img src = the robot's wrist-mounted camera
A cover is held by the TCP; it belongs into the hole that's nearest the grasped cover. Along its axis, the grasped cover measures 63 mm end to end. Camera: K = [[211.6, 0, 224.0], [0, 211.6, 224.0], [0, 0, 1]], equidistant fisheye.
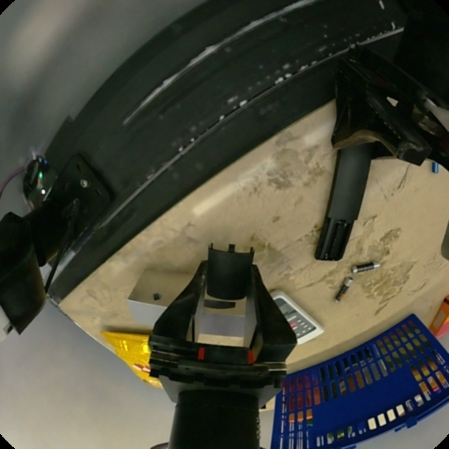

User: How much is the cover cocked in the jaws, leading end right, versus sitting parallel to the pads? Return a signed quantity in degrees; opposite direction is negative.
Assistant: 0.1
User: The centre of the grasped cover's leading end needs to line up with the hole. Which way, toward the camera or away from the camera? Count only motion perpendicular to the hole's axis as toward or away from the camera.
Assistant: away
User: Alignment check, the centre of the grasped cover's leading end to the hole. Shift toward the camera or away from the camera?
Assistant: away
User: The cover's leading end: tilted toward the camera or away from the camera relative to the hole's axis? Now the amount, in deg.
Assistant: away, 1.0°
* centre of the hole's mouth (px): [215, 304]
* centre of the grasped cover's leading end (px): [225, 297]
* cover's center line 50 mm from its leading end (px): [230, 256]
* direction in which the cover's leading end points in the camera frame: [-0.08, 0.89, 0.45]
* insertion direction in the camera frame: [-0.06, 0.90, 0.43]
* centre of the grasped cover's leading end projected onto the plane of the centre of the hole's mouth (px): [224, 311]
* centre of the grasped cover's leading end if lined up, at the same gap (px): [216, 290]
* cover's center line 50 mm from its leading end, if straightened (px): [229, 255]
